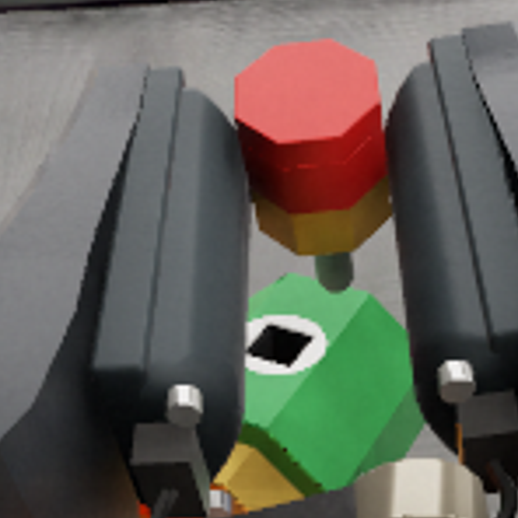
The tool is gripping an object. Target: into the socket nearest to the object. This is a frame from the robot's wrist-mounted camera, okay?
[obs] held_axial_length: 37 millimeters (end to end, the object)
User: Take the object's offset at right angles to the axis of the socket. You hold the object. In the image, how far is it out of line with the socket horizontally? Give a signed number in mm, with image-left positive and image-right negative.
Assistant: -8.2 mm
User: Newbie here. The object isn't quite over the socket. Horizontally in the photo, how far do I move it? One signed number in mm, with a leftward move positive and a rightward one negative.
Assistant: +8.2 mm
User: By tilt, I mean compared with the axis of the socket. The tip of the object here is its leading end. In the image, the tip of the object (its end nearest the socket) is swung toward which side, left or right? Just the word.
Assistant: right
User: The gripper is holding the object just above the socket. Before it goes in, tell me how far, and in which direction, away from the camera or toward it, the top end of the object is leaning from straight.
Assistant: 17 degrees, toward the camera
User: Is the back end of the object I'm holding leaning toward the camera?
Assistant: Yes.
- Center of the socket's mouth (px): (279, 343)
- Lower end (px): (336, 283)
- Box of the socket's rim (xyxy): [245, 324, 312, 364]
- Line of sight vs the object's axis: 36 degrees
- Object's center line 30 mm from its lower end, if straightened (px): (328, 85)
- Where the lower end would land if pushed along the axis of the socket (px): (339, 340)
